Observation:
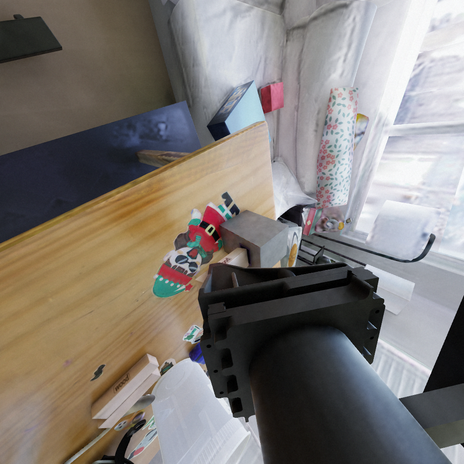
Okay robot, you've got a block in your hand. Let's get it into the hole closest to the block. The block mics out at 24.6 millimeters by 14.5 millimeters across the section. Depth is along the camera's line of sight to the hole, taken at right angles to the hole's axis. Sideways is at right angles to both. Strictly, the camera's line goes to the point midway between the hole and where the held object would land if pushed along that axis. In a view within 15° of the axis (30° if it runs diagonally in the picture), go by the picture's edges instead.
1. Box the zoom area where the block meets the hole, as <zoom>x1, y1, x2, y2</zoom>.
<zoom>190, 210, 290, 310</zoom>
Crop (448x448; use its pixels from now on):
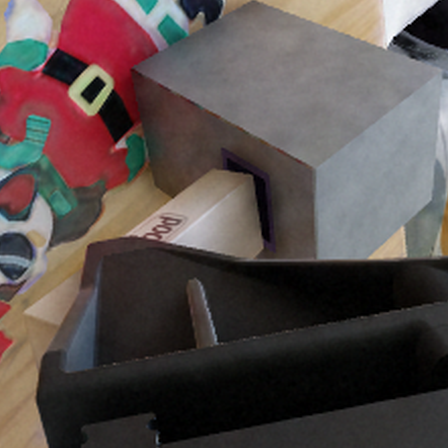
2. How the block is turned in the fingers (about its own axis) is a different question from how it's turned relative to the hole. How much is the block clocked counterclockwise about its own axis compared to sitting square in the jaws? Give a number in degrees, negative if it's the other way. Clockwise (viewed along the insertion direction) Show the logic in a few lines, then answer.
Across its leading end, its midline runs from (232, 170) to (244, 244)
Square in the fingers, that would run from (233, 170) to (243, 244)
So it's rolled about 1° counterclockwise
Final answer: 1
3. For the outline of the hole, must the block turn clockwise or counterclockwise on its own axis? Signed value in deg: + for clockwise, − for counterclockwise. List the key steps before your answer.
Across its leading end, its midline runs from (232, 170) to (244, 244)
Matched to the hole, that would run from (240, 172) to (236, 242)
So it's rolled about 12° counterclockwise
Final answer: 12
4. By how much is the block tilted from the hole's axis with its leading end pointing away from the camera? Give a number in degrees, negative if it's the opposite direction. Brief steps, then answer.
If it were straight, the block would be seen about 62° from end-on
It's seen about 45° from end-on
Its rear end leans 62 - 45 = 17° toward the camera, so its leading end points away from the camera
Final answer: 17
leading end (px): (238, 208)
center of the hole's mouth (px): (248, 200)
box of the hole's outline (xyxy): [226, 156, 270, 243]
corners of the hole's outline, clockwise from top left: (226, 156), (265, 179), (270, 243), (234, 219)
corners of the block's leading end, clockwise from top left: (212, 167), (254, 173), (265, 249), (224, 239)
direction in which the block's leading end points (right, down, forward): [0.58, -0.35, 0.73]
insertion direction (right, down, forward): [0.74, -0.46, 0.49]
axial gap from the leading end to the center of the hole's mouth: 5.3 mm
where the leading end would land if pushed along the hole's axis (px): (251, 198)
